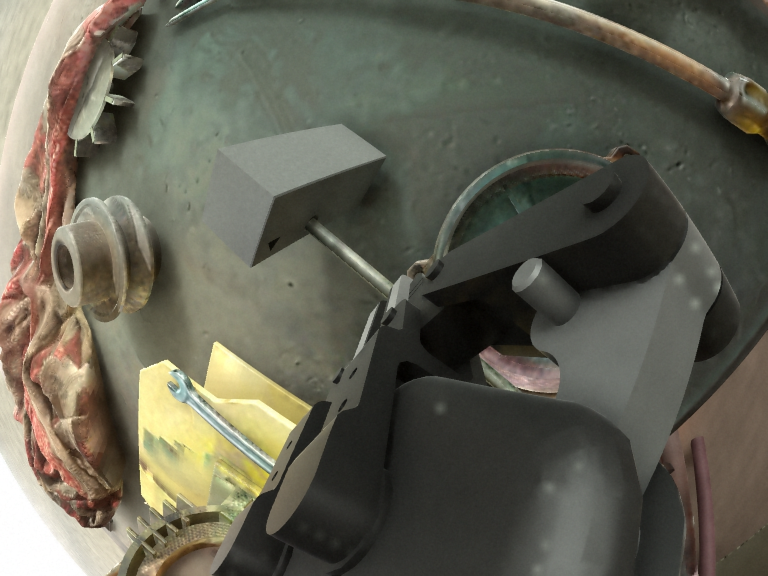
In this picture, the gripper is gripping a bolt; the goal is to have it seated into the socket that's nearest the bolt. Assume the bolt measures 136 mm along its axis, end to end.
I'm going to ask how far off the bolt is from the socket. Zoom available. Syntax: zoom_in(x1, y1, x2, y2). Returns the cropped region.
zoom_in(250, 190, 360, 300)
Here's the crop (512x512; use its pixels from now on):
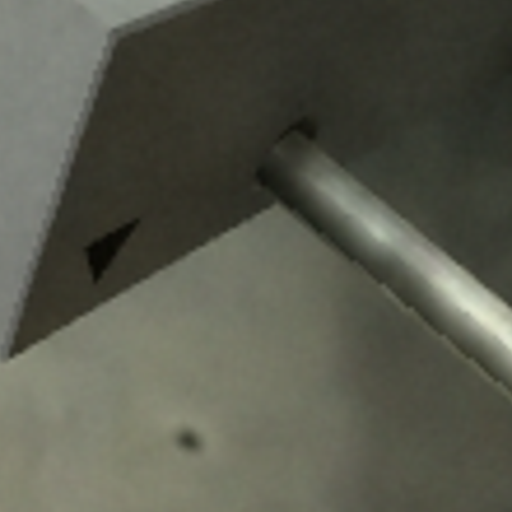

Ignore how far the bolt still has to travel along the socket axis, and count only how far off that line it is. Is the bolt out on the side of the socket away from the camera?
No

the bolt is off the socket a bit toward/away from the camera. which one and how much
toward, 5 mm

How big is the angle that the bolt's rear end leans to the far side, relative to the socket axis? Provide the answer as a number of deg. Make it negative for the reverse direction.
1

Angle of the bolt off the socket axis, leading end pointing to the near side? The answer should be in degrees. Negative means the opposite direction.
1
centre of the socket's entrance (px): (286, 152)
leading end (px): (276, 158)
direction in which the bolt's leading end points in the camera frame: [-0.77, -0.64, 0.04]
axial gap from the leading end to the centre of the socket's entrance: 1 mm
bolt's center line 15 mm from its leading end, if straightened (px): (407, 268)
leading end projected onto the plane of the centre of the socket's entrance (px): (265, 149)
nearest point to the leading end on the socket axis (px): (297, 161)
